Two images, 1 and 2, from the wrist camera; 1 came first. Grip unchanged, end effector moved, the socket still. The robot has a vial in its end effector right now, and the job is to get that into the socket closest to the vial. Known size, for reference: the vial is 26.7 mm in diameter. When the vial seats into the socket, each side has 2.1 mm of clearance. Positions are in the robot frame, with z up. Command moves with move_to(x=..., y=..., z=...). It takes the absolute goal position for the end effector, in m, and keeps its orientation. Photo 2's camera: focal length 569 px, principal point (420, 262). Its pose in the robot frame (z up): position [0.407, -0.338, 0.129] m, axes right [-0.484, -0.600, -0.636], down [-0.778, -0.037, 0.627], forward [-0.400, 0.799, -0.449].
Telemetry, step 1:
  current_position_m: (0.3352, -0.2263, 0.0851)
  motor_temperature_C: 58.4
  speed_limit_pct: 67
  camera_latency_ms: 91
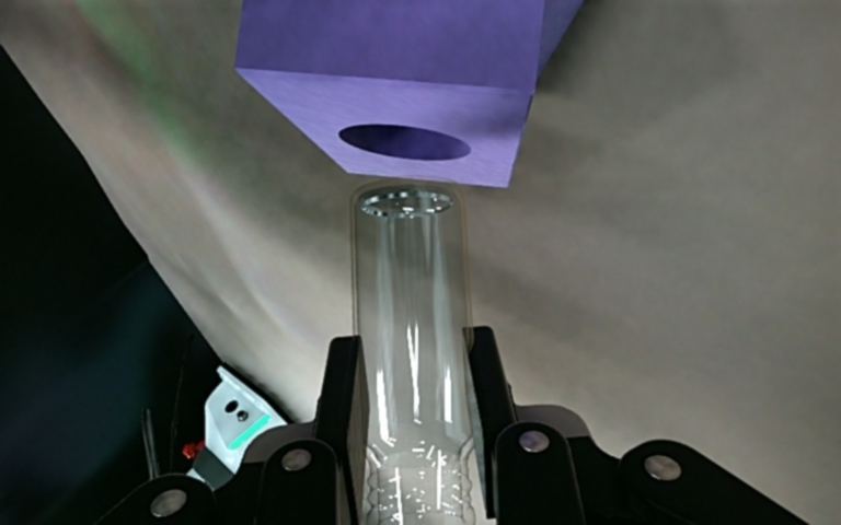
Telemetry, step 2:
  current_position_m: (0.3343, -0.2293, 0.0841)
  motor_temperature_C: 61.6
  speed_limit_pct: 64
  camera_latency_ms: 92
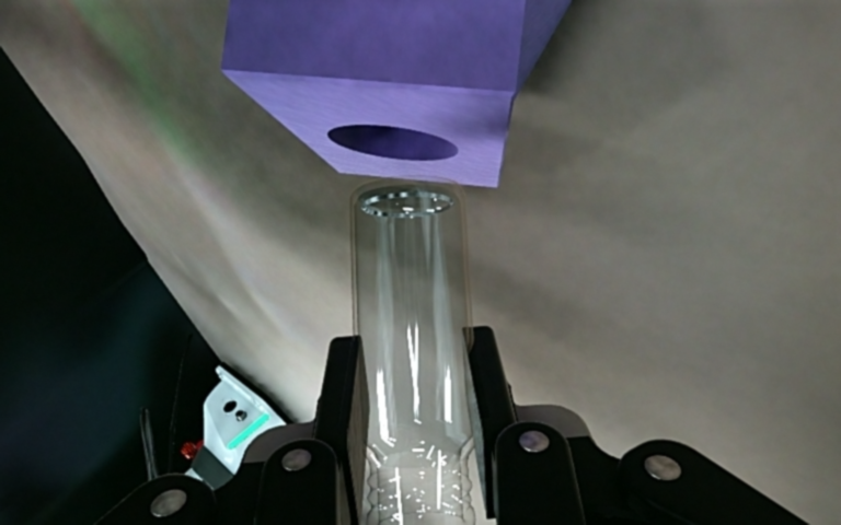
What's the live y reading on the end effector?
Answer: -0.2293
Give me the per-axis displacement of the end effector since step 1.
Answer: (-0.0009, -0.0030, -0.0010)
